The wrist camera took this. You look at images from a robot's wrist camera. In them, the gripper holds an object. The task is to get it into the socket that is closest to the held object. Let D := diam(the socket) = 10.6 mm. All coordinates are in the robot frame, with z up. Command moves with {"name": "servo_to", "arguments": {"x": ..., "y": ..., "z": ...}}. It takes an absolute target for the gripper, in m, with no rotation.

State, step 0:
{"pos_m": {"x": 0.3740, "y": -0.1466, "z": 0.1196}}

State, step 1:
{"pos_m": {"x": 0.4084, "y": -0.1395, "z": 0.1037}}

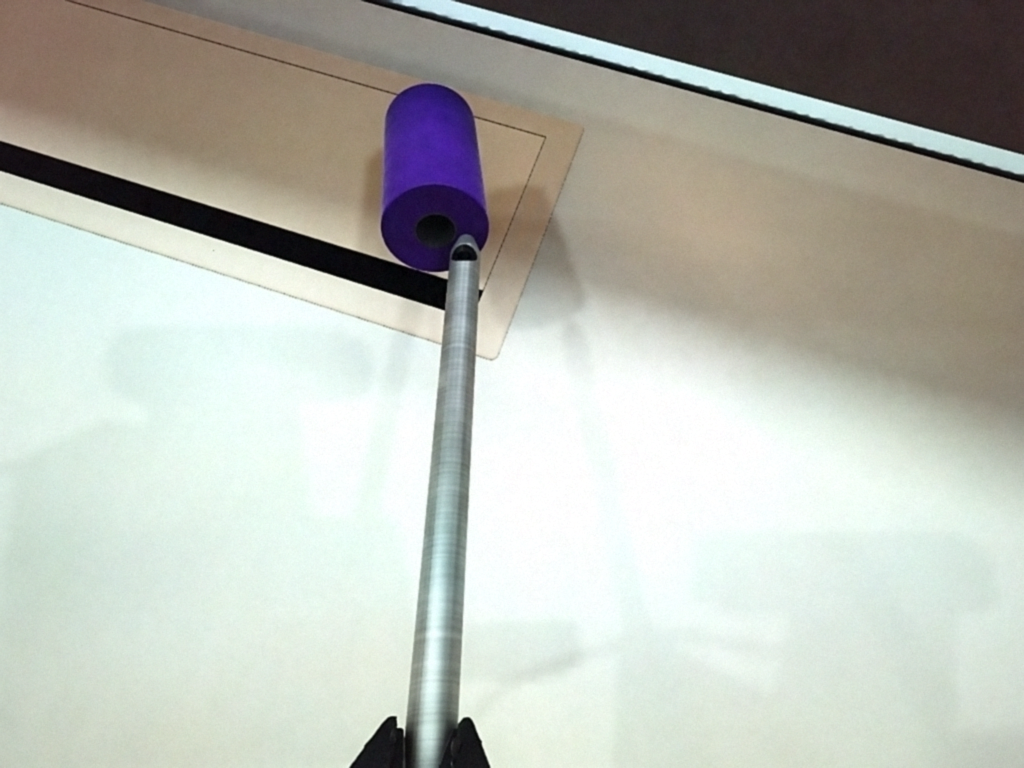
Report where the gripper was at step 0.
{"x": 0.3740, "y": -0.1466, "z": 0.1196}
